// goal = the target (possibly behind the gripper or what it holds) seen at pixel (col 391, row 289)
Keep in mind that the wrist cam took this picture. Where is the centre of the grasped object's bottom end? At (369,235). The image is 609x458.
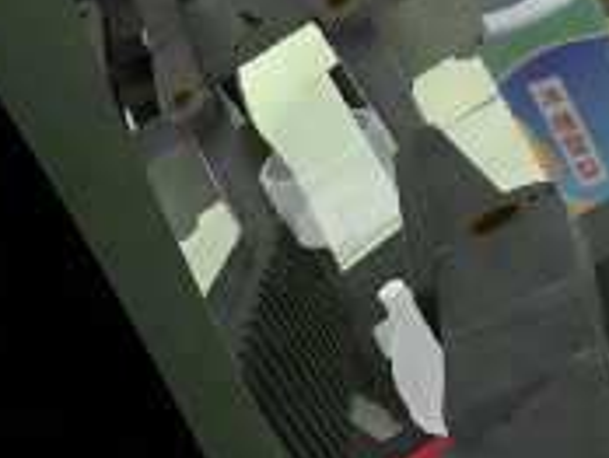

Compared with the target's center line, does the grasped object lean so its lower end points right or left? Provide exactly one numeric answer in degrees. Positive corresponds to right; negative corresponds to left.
-3
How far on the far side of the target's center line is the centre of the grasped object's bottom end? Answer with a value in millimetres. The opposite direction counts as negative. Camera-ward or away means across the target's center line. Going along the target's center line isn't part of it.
-6
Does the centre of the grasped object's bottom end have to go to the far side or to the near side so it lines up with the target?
far side
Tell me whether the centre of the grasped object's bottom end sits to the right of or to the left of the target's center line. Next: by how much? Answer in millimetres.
right, 2 mm
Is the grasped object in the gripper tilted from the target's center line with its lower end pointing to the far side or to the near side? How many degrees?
far side, 1 degree
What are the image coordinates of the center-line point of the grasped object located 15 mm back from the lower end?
(323,155)
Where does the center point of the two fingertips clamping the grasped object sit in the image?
(371,239)
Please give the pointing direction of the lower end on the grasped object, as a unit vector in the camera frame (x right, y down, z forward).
[0.43, 0.78, 0.46]
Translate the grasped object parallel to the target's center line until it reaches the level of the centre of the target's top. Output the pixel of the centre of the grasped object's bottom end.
(412,298)
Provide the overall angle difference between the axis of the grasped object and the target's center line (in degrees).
4 degrees
